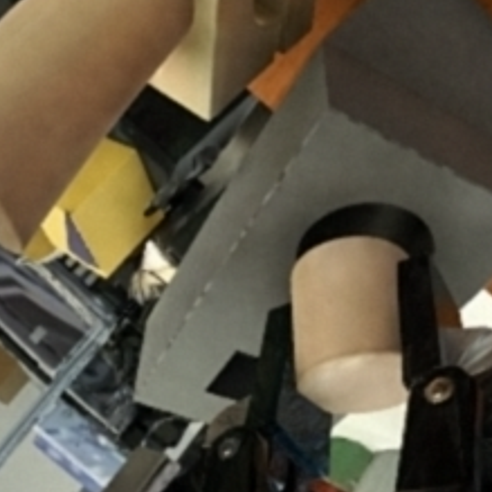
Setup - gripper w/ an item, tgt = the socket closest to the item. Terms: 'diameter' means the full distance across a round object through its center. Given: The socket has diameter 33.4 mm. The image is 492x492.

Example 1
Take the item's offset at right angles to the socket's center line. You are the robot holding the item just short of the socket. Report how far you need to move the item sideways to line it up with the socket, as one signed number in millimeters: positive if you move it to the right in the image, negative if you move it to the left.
+4 mm
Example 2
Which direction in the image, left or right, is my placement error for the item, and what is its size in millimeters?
Left, 4 mm
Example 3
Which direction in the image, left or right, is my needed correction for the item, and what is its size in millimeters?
Right, 4 mm
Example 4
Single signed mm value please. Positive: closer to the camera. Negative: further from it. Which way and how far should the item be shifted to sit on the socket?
2
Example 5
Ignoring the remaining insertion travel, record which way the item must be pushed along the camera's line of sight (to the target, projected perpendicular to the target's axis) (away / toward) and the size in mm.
Toward, 2 mm
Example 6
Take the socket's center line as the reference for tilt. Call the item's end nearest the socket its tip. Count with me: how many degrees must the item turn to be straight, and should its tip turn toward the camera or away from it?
8 degrees, away from the camera.
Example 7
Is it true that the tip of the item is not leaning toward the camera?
No
